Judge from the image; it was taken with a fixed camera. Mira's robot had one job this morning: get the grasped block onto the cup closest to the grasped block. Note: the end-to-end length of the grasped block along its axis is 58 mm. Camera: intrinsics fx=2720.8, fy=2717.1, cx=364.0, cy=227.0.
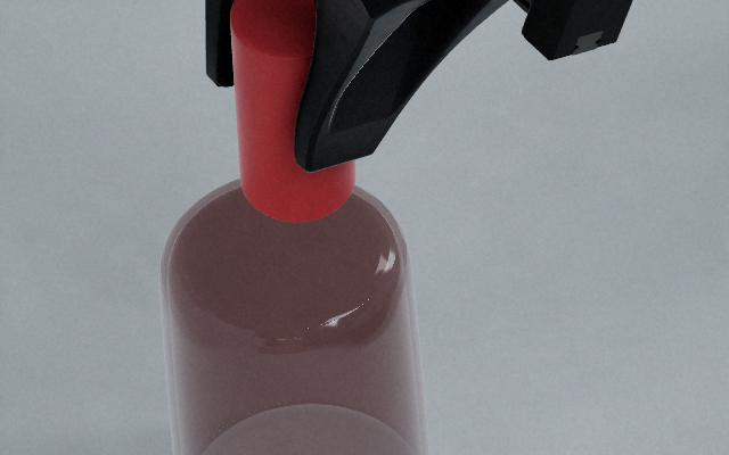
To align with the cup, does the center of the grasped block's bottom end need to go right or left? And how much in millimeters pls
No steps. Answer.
4.8 mm left
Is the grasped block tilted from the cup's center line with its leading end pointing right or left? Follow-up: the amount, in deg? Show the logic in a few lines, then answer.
Leading end at [298, 178]
50 mm back along its center line: [292, 38]
If it were straight, that would be at [285, 19]
The difference has a component of 5.3 px right
At about 4.39 px/mm, that's 5.3 / 4.39 = 1.2 mm
Its top leans asin(1.2 / 50) = 1° that way, so its leading end points left
Final answer: 1° left
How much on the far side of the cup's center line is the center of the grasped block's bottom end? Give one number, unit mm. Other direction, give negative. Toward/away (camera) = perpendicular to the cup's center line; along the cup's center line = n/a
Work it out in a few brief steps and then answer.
Leading end at [298, 178], cup at [283, 246]
Gap along the axis ≈ 3.4 mm
Pushed straight on, it lands at [298, 188]
Its miss has a component of 55.7 px away from the camera
Scale that way ≈ 2.89 px/mm
Offset = 55.7 / 2.89 = 19.3 mm
Final answer: 19.3
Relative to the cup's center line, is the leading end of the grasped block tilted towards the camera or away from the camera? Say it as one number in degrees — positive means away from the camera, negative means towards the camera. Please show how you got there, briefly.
Leading end at [298, 178]
50 mm back along its center line: [292, 38]
If it were straight, that would be at [285, 19]
The difference has a component of 17.4 px towards the camera
At about 2.83 px/mm, that's 17.4 / 2.83 = 6.1 mm
Its top leans asin(6.1 / 50) = 7° that way, so its leading end points away from the camera
Final answer: 7
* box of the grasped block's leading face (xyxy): [240, 135, 355, 223]
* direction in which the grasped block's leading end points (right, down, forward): [0.01, 0.63, 0.78]
